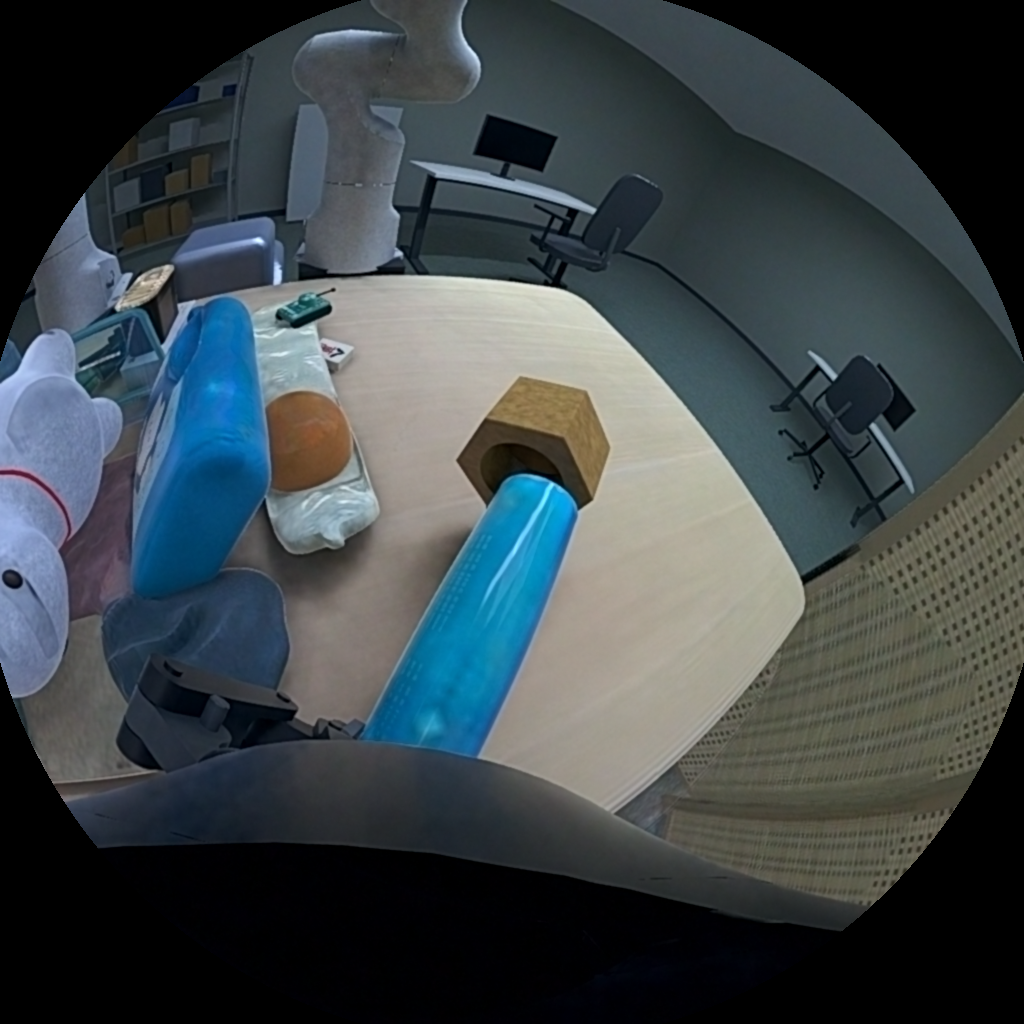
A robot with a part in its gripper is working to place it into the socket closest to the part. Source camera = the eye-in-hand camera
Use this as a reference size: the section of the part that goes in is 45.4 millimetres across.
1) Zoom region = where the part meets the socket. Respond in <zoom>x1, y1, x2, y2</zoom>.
<zoom>260, 300, 730, 770</zoom>
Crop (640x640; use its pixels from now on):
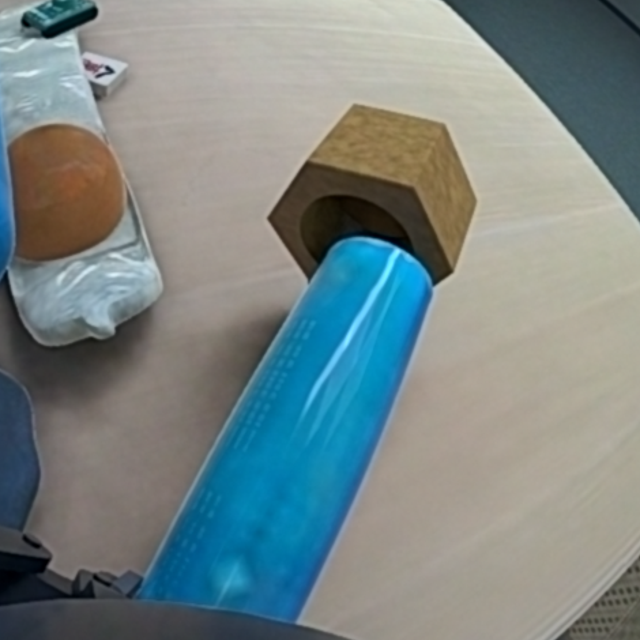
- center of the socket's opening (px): (355, 244)
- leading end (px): (380, 275)
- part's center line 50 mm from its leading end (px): (326, 387)
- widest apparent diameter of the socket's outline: 123 px
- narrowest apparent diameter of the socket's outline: 83 px
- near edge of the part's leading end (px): (398, 245)
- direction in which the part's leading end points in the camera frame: [0.40, -0.76, 0.52]
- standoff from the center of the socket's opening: 9.4 mm
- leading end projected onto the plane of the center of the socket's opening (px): (388, 259)
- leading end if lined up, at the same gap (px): (346, 260)
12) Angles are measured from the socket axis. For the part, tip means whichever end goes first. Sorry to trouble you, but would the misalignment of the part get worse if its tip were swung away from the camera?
No
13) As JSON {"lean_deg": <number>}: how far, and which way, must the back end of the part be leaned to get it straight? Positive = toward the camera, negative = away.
{"lean_deg": 6}
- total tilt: 6 degrees
